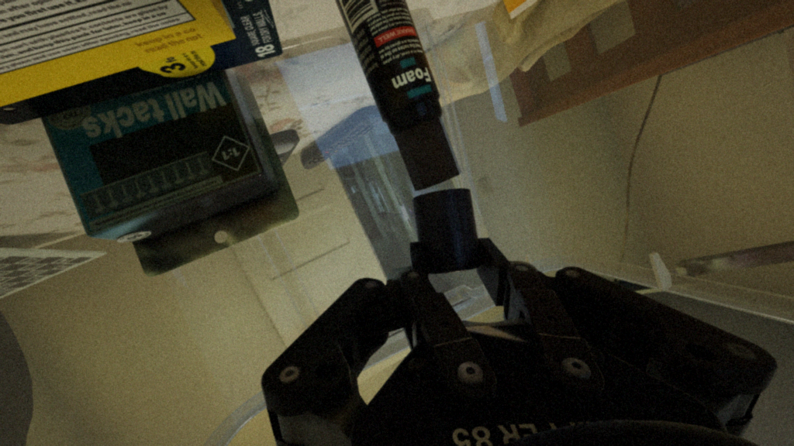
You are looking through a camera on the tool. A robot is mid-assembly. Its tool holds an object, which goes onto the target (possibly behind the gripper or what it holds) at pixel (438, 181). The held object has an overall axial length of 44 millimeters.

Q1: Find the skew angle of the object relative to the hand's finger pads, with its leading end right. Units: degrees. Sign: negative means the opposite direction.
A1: -5
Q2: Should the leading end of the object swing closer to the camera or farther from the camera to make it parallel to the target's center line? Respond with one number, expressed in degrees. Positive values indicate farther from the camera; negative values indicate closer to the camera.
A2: -16
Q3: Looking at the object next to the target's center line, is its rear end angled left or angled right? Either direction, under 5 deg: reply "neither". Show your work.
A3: Leading end at (440, 195)
30 mm back along its center line: (448, 245)
If it were straight, that would be at (458, 241)
The difference has a component of 10.4 px left
At about 1.7 px/mm, that's 10.4 / 1.7 = 6.1 mm
Its rear end leans asin(6.1 / 30) = 12° that way, so its leading end points right
Answer: Left
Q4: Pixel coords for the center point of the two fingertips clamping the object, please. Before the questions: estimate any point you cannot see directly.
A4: (448, 256)
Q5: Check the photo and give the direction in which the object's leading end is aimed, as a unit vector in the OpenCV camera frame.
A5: [-0.14, -0.99, 0.08]
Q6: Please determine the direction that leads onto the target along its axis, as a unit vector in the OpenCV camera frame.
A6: [-0.38, -0.91, -0.15]
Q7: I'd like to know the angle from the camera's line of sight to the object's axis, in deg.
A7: 81 deg
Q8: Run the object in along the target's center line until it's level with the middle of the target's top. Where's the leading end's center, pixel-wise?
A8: (435, 182)
